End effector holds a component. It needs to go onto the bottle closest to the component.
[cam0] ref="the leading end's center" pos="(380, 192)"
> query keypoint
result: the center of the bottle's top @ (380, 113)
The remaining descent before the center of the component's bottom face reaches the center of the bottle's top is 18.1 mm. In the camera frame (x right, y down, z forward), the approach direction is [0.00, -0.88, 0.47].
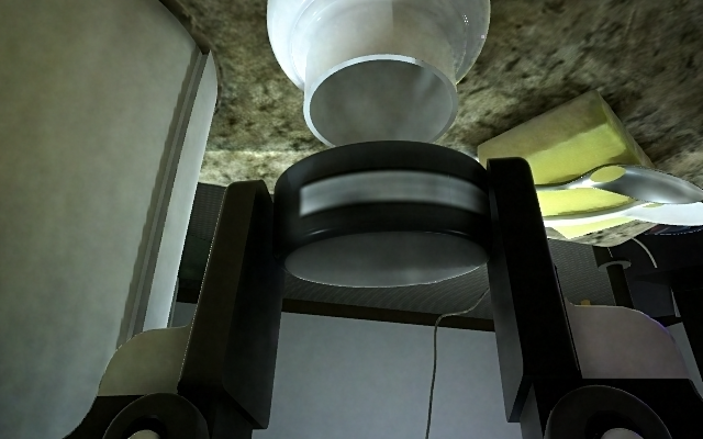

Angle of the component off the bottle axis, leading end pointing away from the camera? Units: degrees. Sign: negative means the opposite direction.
-7

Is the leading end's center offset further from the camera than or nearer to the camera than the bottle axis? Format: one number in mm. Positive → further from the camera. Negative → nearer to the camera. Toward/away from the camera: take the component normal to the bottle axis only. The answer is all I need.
1.6

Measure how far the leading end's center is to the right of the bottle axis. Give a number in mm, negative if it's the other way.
-0.5
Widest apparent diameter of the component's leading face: 215 px
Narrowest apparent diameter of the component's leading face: 89 px
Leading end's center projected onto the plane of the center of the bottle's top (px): (378, 118)
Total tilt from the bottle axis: 7°
